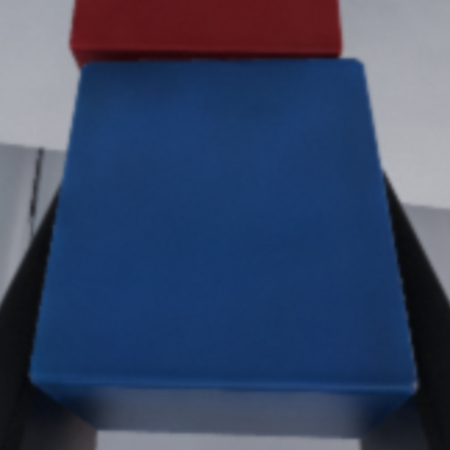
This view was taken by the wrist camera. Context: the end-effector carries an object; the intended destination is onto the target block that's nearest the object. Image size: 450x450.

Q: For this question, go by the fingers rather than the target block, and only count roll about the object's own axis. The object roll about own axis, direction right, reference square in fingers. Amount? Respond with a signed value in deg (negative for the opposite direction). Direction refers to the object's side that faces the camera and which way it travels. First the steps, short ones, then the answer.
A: Across its leading end, its midline runs from x=102, y=123 to x=348, y=122
Square in the fingers, that would run from x=102, y=123 to x=347, y=123
So it's rolled about 1° left
So: -1
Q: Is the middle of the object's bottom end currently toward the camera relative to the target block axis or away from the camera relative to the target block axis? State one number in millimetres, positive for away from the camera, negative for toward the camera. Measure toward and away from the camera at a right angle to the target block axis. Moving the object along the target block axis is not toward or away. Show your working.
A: Leading end at x=223, y=123, target block at x=203, y=97
Gap along the axis ≈ 3.1 mm
Pushed straight on, it lands at x=223, y=97
Its miss has a component of 0.5 px away from the camera
Scale that way ≈ 2.57 px/mm
Offset = 0.5 / 2.57 = 0.2 mm
So: 0.2
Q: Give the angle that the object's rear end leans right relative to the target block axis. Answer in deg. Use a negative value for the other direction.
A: 0
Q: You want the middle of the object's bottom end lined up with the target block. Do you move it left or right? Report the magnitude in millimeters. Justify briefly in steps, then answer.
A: Leading end at x=223, y=123, target block at x=203, y=97
Gap along the axis ≈ 3.1 mm
Pushed straight on, it lands at x=223, y=97
Its miss has a component of 19.6 px right
Scale that way ≈ 8.19 px/mm
Offset = 19.6 / 8.19 = 2.4 mm
So: Left, 2.4 mm
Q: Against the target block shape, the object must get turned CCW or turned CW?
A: CW
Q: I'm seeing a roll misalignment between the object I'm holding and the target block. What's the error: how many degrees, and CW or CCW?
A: 4° CCW
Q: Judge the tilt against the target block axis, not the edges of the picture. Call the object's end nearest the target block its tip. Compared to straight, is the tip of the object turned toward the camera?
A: No
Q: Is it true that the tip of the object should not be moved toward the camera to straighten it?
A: No
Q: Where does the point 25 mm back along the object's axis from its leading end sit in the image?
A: x=225, y=367
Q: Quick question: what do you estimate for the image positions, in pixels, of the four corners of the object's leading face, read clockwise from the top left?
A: x=79, y=58, x=363, y=54, x=336, y=174, x=120, y=173
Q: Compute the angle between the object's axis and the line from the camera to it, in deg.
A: 63 deg
